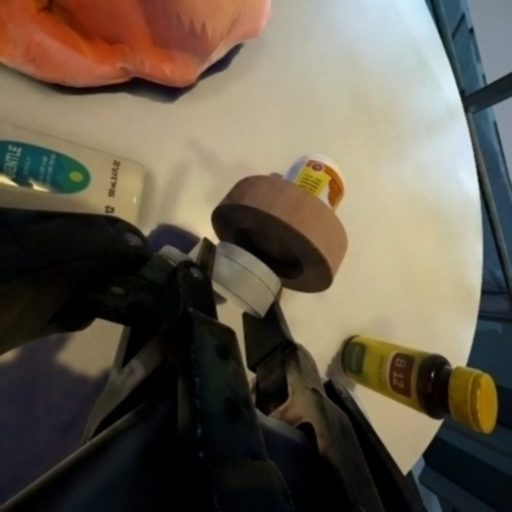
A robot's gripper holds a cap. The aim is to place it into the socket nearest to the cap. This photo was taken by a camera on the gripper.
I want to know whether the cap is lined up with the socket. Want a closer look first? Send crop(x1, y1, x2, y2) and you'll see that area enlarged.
crop(190, 170, 350, 330)
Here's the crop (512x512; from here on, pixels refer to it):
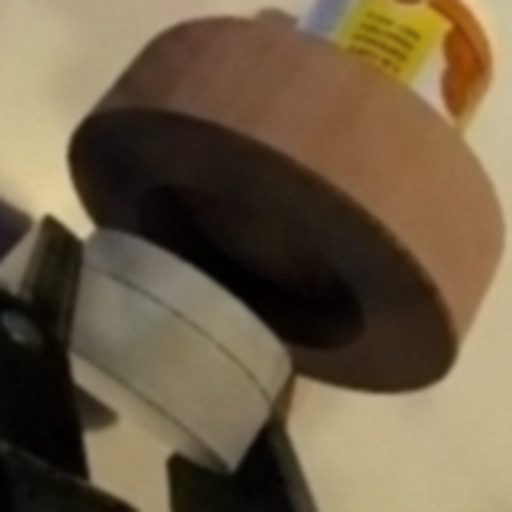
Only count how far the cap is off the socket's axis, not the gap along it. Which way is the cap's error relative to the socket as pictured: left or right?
Left
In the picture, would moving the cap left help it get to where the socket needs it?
No
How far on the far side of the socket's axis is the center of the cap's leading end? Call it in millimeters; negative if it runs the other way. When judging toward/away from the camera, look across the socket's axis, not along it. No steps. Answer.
-3.0
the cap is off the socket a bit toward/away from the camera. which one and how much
toward, 3.0 mm
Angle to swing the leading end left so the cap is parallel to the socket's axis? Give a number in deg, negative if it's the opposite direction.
+2
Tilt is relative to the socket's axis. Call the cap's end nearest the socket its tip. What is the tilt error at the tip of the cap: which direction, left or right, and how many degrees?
Right, 2°
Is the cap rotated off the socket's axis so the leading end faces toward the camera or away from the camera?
Toward
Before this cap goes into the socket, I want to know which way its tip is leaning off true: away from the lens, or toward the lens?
Toward the lens
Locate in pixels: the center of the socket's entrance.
x=244, y=274
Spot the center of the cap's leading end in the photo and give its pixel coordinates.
x=187, y=307
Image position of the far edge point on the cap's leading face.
x=174, y=331
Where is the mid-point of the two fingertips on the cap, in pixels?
x=127, y=354
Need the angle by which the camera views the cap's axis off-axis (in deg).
75
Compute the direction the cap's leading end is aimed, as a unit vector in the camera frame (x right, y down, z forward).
[0.54, -0.78, 0.31]
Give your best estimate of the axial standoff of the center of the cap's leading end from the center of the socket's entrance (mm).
11.5
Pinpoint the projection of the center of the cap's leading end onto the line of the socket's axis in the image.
x=209, y=329
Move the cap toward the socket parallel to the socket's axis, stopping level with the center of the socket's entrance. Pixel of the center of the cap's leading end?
x=223, y=251
